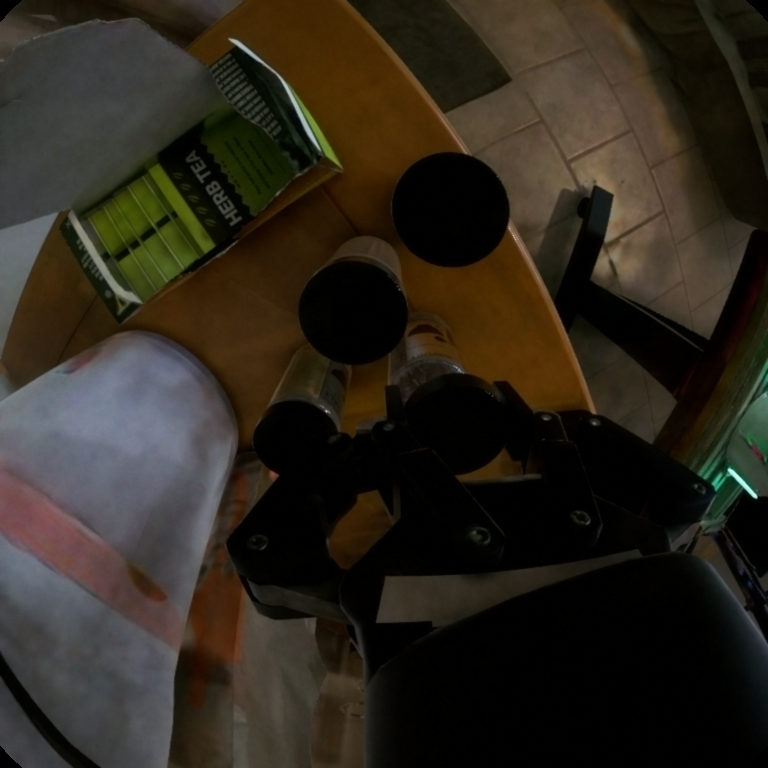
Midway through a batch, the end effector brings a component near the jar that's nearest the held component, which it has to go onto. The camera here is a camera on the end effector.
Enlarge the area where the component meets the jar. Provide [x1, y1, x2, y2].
[350, 260, 580, 490]
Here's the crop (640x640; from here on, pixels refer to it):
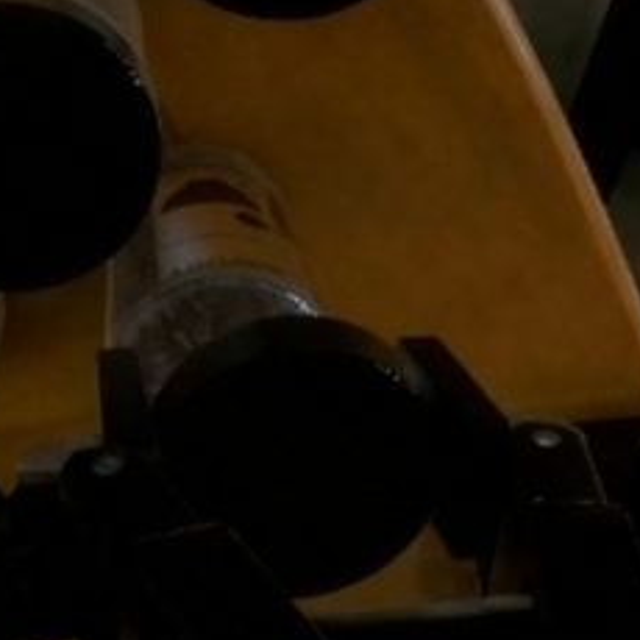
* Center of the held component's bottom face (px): (287,444)
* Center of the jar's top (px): (225,390)
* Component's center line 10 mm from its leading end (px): (296,481)
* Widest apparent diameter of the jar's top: 240 px
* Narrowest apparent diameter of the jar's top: 201 px
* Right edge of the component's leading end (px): (427,413)
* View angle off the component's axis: 34.1°
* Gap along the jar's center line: 26.0 mm
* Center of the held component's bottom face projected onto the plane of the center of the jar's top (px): (266,358)
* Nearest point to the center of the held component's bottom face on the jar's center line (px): (240,479)

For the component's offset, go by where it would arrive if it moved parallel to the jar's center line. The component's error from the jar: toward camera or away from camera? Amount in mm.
Toward camera, 4.8 mm.

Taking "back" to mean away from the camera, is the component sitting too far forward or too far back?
too far forward

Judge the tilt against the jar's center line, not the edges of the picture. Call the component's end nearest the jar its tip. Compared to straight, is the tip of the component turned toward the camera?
No

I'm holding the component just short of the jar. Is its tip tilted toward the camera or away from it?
Away from the camera.
